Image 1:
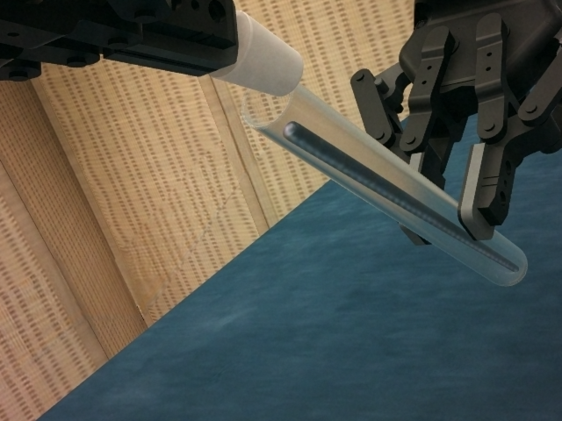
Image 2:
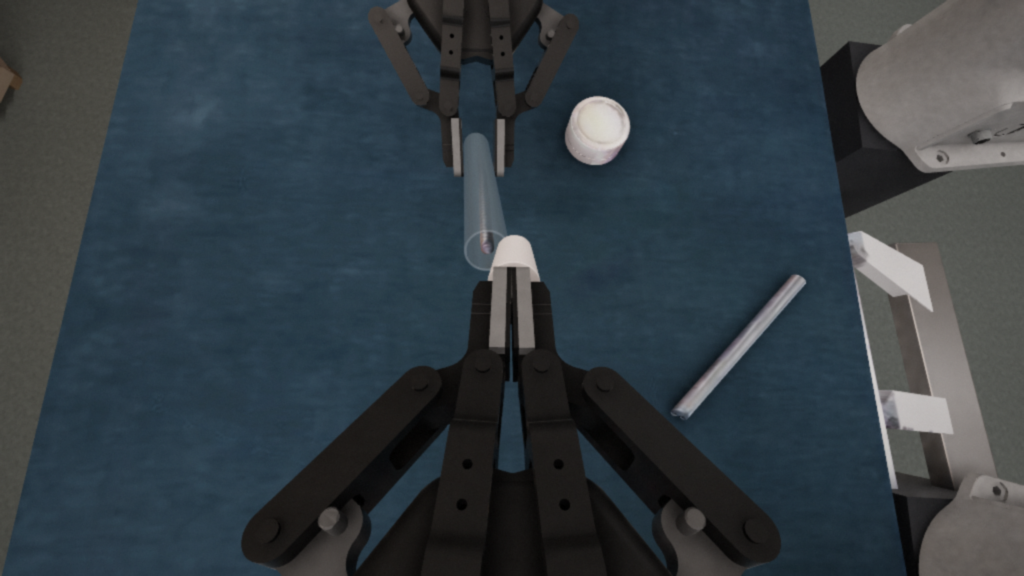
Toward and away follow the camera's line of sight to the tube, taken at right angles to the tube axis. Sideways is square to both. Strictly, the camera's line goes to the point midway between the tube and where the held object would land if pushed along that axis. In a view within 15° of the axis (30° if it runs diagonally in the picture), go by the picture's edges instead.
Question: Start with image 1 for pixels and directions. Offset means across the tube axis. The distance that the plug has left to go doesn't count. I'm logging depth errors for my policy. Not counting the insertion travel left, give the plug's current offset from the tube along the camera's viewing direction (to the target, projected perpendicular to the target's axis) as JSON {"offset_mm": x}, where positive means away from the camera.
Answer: {"offset_mm": -7.0}
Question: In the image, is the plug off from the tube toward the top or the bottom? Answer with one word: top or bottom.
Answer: top
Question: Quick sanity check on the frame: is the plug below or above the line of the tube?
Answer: Above
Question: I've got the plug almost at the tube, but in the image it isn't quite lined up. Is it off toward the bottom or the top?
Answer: top
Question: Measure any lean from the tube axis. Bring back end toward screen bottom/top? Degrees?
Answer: Toward screen top, 8°
